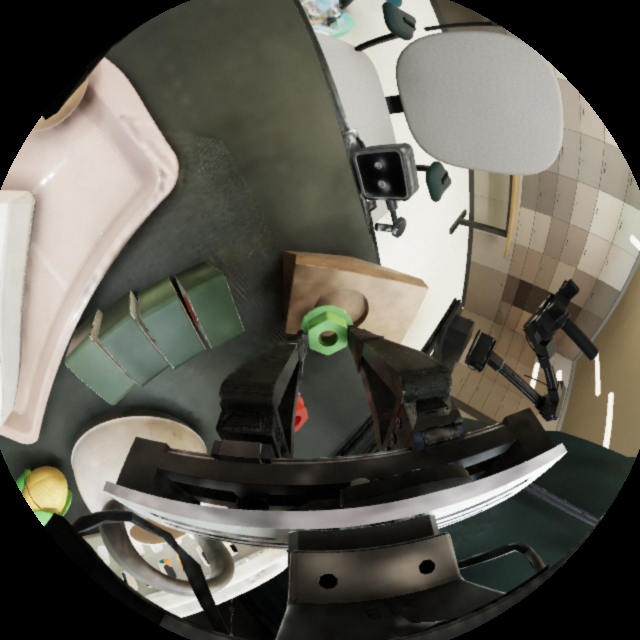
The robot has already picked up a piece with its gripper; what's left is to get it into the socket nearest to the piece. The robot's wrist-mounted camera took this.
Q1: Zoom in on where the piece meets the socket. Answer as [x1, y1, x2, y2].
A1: [250, 210, 420, 380]
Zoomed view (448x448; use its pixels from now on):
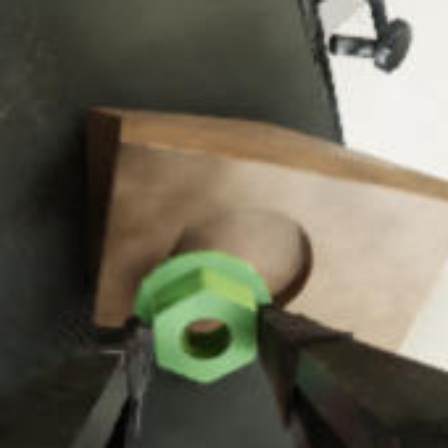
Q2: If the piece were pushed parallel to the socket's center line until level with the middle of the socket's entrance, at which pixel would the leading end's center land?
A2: (198, 271)
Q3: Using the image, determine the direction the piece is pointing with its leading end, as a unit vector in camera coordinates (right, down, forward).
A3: [-0.04, -0.52, 0.85]
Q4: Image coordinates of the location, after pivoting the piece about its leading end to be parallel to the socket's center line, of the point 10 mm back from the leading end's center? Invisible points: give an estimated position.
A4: (204, 335)
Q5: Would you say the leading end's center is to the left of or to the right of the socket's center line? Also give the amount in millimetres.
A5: 11.7 mm left
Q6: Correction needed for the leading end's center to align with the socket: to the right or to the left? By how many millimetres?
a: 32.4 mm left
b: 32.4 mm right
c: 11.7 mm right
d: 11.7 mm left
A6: c
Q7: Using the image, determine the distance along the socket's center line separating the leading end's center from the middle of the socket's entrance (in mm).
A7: 16.0
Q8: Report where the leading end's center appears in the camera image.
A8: (202, 309)
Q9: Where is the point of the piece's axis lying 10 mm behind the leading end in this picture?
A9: (204, 332)
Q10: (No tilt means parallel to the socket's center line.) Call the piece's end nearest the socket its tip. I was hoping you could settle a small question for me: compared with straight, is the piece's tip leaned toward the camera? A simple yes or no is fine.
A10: No
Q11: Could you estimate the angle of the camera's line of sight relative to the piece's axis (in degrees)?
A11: 33.5
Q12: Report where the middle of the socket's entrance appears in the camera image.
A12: (241, 266)
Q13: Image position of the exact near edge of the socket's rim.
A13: (234, 204)
